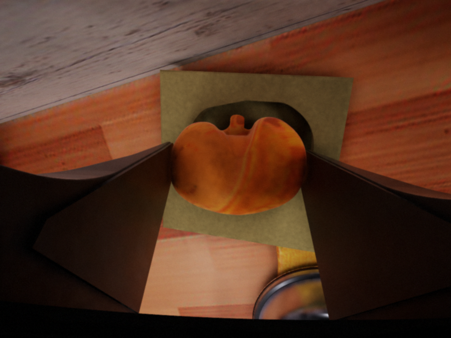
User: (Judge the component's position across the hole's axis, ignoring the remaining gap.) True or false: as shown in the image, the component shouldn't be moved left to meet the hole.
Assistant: True
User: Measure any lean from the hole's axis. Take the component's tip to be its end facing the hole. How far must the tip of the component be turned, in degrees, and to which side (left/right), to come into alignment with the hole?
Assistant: 13.6 degrees, right
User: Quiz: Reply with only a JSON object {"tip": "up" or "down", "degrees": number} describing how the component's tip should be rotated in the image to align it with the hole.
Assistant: {"tip": "up", "degrees": 3.3}
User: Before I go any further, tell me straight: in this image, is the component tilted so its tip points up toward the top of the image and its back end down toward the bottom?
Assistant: No
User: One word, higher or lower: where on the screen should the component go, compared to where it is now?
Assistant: higher
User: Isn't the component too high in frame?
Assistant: No
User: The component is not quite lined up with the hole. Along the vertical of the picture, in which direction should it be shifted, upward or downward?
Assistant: Upward
